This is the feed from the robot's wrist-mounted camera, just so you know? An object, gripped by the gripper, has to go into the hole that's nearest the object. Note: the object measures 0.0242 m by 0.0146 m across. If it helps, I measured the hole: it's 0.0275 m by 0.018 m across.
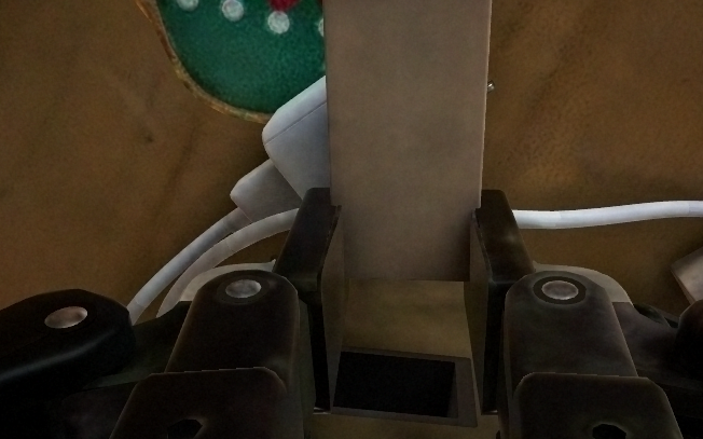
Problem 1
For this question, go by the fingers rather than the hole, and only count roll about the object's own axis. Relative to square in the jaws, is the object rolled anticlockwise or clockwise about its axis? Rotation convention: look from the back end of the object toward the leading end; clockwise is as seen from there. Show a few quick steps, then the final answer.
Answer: Across its leading end, its midline runs from (339, 260) to (474, 264)
Square in the fingers, that would run from (339, 262) to (474, 263)
So it's rolled about 3° clockwise
So: Clockwise
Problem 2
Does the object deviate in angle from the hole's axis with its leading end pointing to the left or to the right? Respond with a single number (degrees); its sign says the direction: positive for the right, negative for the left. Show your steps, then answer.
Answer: Leading end at (406, 262)
30 mm back along its center line: (408, 92)
If it were straight, that would be at (425, 94)
The difference has a component of 16.9 px to the left
At about 6.24 px/mm, that's 16.9 / 6.24 = 2.7 mm
Its back end leans asin(2.7 / 30) = 5° that way, so its leading end points to the right
So: 5
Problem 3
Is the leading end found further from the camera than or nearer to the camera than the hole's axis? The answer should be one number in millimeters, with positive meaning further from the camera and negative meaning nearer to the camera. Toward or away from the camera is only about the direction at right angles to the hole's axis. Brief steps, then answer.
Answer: Leading end at (406, 262), hole at (385, 381)
Gap along the axis ≈ 24.2 mm
Pushed straight in, it lands at (394, 374)
Its miss has a component of 7.9 px further from the camera
Scale that way ≈ 3.05 px/mm
Offset = 7.9 / 3.05 = 2.6 mm
So: 2.6
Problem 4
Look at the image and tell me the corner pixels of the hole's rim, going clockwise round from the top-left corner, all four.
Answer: (319, 349), (455, 362), (458, 418), (305, 403)
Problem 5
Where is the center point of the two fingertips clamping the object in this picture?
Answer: (405, 240)
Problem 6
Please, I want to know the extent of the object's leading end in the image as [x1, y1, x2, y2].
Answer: [333, 244, 476, 283]
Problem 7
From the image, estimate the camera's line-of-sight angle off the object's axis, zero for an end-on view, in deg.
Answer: 65 degrees
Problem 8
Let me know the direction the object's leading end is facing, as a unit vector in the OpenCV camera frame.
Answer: [-0.01, 0.91, 0.42]
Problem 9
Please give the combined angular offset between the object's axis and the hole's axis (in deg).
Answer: 5 degrees
